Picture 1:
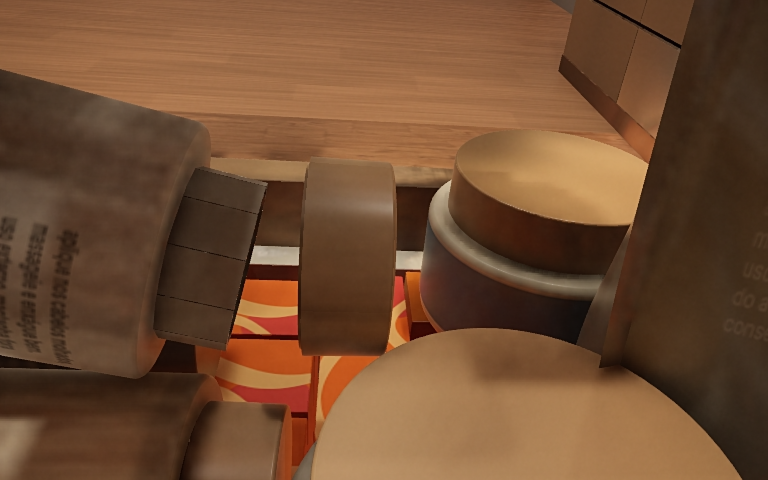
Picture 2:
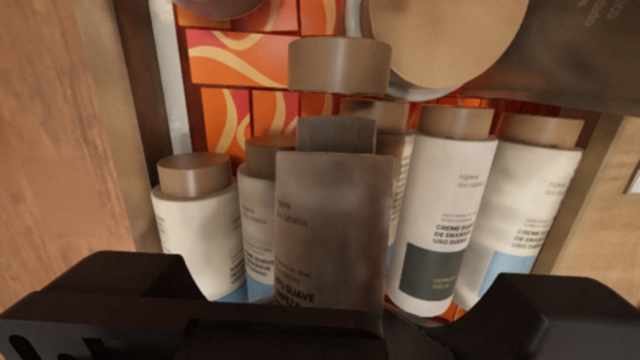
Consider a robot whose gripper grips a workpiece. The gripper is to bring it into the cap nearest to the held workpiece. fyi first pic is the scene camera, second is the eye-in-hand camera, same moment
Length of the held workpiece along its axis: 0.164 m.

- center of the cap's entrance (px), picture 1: (305, 255)
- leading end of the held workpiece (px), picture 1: (248, 265)
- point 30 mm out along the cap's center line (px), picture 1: (172, 250)
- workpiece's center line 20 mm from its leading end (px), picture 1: (159, 246)
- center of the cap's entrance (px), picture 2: (336, 93)
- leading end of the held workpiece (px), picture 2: (336, 121)
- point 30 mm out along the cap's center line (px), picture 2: (332, 156)
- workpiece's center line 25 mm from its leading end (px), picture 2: (333, 171)
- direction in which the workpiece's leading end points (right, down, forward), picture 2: [0.04, -0.99, -0.12]
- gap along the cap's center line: 13.0 mm
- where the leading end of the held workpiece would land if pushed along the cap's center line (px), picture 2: (338, 93)
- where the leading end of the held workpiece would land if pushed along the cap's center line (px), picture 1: (304, 267)

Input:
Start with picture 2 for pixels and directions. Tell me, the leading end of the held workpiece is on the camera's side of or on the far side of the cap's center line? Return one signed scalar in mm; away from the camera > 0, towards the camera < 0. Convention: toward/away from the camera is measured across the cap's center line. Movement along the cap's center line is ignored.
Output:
2.9

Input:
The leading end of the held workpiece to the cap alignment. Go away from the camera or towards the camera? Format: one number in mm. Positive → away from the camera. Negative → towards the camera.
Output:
-2.9

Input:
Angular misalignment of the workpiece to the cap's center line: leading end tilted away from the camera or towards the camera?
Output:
away

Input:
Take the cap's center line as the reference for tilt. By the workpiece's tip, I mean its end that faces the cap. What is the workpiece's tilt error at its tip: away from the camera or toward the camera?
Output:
The tip is off by 12° away from the camera.

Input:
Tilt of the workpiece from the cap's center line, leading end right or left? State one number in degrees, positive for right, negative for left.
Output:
-1

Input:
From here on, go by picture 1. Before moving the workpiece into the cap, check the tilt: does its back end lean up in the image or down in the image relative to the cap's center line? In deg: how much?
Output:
11 degrees up

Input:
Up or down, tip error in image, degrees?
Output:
Down 11°
